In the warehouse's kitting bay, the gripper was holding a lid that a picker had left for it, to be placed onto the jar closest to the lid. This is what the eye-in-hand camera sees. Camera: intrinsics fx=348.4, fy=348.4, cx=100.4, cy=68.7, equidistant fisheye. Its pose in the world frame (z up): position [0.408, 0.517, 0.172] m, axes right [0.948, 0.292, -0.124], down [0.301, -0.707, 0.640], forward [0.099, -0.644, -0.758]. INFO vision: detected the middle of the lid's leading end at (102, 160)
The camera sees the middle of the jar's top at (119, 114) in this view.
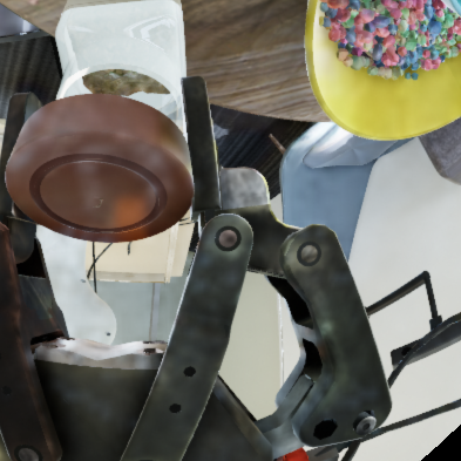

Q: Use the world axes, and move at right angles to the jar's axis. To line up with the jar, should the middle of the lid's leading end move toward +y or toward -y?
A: -y
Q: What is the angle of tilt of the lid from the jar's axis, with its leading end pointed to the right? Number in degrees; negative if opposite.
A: -1
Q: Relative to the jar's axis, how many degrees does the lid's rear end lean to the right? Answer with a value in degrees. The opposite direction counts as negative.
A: 1
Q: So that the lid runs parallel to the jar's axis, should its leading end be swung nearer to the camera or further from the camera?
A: nearer
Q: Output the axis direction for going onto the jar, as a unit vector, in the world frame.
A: [0.00, 0.00, -1.00]
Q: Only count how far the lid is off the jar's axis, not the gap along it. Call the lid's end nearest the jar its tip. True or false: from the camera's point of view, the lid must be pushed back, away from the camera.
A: True
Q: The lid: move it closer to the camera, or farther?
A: Farther
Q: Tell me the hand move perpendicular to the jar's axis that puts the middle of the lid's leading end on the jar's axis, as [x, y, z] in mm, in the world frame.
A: [3.3, -1.3, 0.0]
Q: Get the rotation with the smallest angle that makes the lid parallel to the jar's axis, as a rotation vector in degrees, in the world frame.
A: [7, 1, 0]
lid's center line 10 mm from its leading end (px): (98, 191)
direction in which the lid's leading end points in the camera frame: [0.10, -0.55, 0.83]
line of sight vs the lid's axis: 49 degrees
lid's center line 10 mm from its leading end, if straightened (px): (97, 194)
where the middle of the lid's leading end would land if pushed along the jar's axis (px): (110, 108)
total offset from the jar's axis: 3.5 mm
